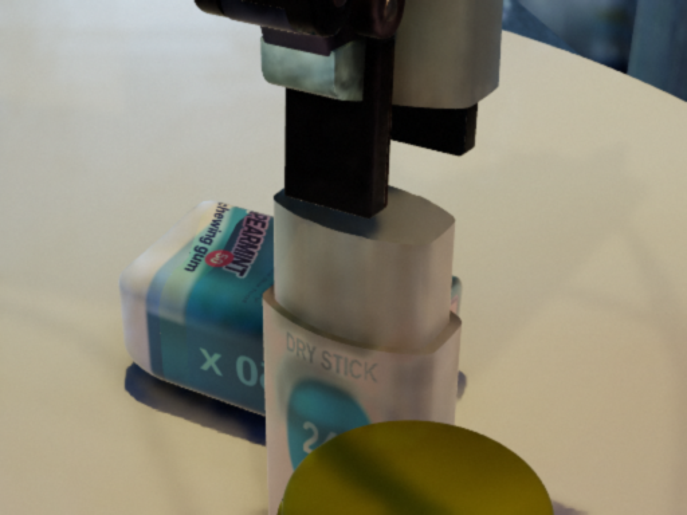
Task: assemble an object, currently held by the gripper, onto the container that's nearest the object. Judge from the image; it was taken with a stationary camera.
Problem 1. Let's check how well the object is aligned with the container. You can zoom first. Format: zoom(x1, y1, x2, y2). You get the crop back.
zoom(170, 0, 540, 370)
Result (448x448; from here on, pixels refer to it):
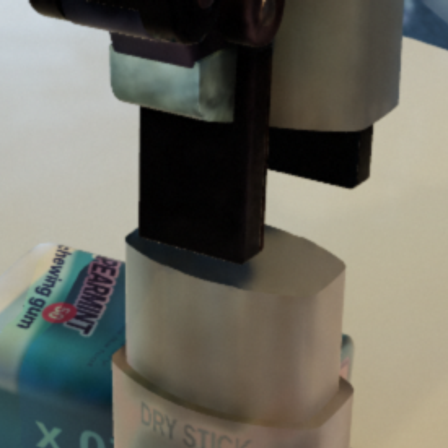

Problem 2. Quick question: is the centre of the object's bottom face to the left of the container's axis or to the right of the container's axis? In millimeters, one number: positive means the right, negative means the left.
5

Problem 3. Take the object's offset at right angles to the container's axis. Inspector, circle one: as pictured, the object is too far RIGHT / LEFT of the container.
Right

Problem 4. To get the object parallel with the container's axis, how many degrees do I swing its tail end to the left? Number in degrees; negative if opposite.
-1

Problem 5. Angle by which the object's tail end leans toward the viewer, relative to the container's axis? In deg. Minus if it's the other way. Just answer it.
-1

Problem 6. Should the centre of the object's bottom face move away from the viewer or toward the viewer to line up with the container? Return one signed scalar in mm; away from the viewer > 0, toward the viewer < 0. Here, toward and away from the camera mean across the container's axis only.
-10

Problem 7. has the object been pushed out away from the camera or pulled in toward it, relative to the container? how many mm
pushed out away from the camera, 10 mm

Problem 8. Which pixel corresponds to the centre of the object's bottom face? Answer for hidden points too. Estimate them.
[266, 93]

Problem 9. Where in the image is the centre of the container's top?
[233, 250]

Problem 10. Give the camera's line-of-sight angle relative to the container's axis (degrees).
62

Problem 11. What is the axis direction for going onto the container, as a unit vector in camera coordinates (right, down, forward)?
[-0.01, 0.87, 0.50]

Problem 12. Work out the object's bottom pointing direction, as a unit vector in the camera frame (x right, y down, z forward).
[0.00, 0.87, 0.49]

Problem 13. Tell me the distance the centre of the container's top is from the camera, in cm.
26.0 cm

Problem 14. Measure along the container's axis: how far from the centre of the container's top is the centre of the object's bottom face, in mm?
26 mm

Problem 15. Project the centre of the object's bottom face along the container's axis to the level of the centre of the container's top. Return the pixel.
[262, 225]
